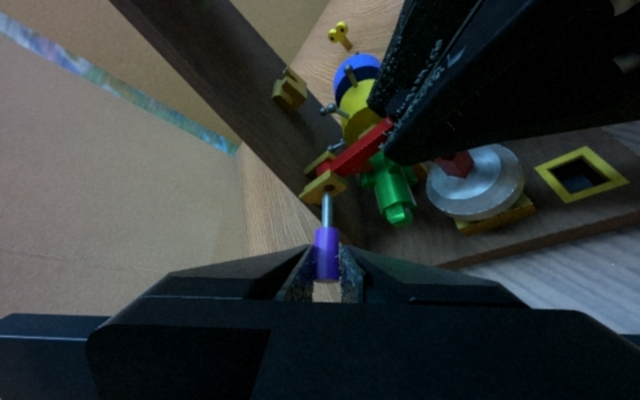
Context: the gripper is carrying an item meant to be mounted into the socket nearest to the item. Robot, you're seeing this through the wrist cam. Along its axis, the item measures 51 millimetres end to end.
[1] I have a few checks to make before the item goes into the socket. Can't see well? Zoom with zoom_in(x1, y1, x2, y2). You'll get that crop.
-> zoom_in(280, 170, 380, 270)
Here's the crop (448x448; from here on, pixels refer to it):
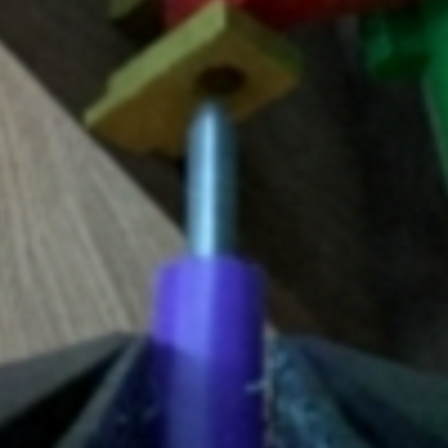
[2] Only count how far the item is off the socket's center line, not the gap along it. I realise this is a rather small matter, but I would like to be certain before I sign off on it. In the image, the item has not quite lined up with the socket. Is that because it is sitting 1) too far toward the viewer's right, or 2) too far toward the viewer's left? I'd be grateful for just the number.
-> 2
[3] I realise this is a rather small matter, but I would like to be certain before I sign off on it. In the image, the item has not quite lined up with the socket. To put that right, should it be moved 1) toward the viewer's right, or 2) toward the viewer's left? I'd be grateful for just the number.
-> 1
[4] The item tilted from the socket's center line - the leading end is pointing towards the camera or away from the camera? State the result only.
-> towards
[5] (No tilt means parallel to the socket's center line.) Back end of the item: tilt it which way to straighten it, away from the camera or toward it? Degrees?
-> Toward the camera, 6°
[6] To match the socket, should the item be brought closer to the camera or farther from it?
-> Closer
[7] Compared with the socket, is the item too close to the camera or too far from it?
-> Too far
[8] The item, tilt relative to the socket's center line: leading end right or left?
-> right
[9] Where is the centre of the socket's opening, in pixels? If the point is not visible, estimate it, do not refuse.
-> (221, 84)
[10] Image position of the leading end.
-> (212, 106)
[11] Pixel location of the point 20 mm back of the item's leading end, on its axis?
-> (210, 239)
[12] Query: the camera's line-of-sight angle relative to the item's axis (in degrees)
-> 58°
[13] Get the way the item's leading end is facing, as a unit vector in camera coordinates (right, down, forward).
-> [0.03, -0.86, 0.51]
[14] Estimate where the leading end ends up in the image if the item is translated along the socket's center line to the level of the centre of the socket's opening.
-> (212, 95)
